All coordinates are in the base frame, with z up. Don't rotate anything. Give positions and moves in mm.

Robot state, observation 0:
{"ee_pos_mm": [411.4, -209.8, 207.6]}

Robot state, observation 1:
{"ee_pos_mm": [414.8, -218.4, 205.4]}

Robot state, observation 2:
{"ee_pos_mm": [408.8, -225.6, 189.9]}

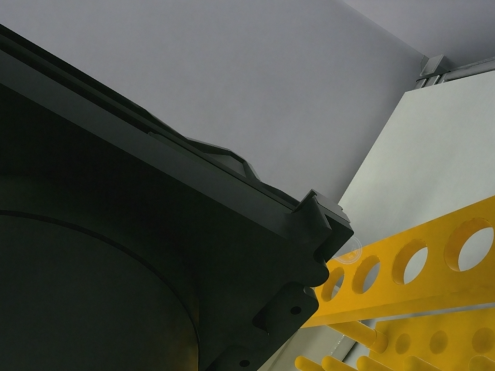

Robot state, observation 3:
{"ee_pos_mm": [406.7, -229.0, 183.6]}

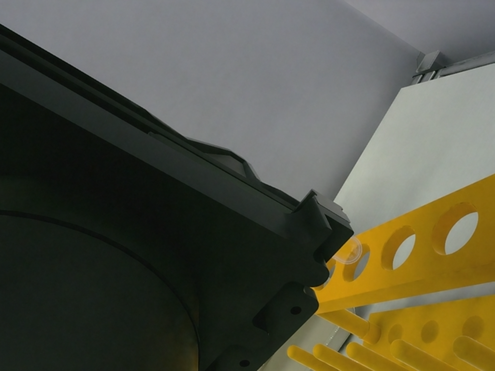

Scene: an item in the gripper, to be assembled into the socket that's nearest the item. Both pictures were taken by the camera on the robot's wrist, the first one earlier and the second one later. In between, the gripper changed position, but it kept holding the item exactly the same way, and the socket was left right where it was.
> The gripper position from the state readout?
[406.7, -229.0, 183.6]
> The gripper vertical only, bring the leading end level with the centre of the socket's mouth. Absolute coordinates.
[406.7, -229.0, 180.2]
